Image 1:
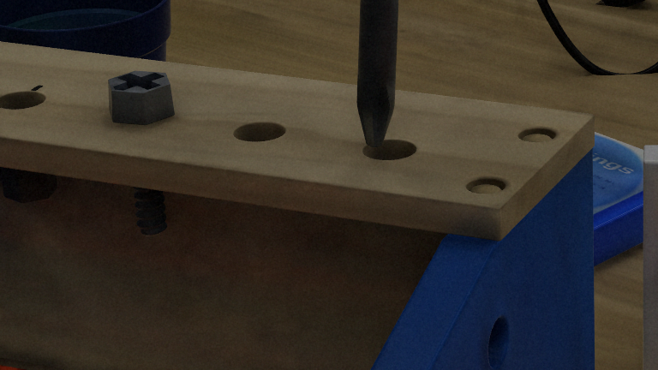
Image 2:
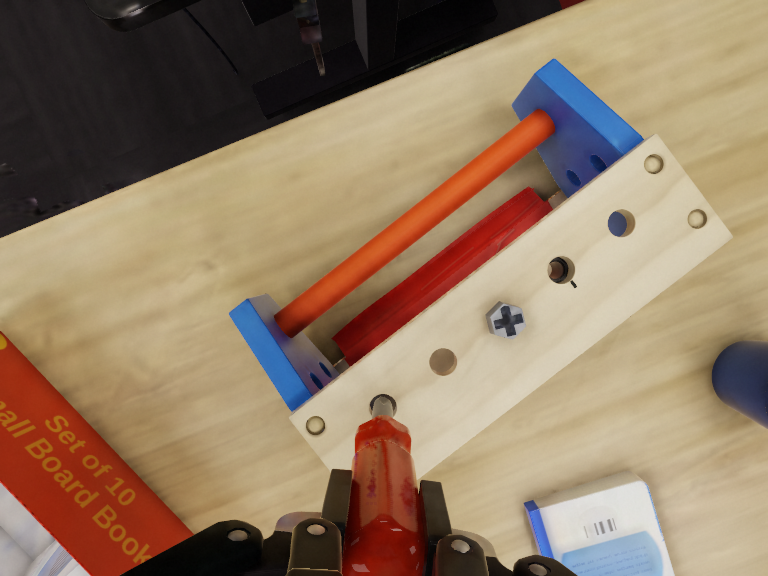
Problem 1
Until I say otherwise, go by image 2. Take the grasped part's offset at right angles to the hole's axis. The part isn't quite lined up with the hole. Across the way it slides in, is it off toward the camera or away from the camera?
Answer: toward
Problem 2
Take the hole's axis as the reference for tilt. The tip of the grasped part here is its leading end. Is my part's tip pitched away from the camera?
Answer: No.
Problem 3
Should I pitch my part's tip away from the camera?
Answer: Yes.
